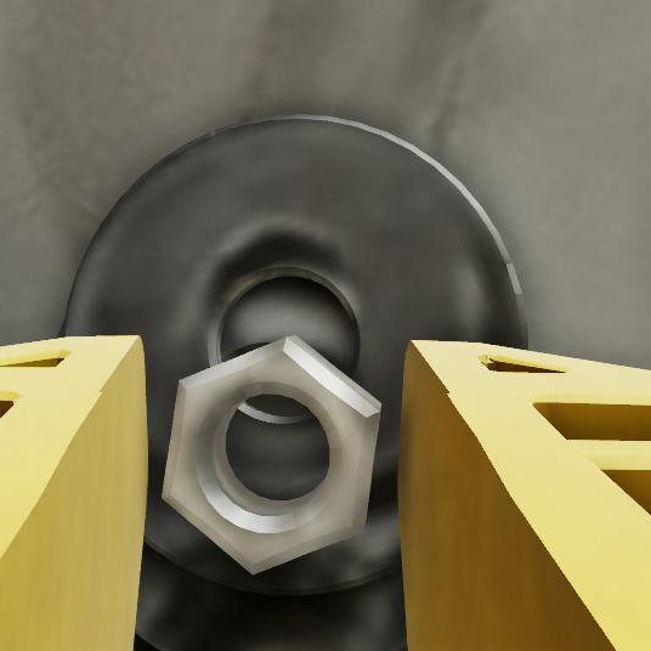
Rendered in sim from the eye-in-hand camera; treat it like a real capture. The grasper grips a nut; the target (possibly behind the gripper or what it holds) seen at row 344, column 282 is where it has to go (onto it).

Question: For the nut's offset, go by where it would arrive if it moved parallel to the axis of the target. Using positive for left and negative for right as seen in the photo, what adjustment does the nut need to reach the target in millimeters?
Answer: +1.8 mm

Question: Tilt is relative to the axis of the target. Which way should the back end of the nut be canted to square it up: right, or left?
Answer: It should be canted left.

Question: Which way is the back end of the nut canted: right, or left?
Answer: It's canted right.

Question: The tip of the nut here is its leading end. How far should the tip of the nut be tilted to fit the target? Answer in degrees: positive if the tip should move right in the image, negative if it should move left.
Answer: +6°

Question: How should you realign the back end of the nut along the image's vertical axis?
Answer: Tilt it up

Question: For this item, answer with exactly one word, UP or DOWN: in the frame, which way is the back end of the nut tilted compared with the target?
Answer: DOWN

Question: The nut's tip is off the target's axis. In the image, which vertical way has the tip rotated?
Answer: Up

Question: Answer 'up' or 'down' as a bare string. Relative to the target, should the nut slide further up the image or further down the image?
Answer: up

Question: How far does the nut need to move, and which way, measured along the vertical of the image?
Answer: 8.7 mm toward the top

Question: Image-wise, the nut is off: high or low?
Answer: Low
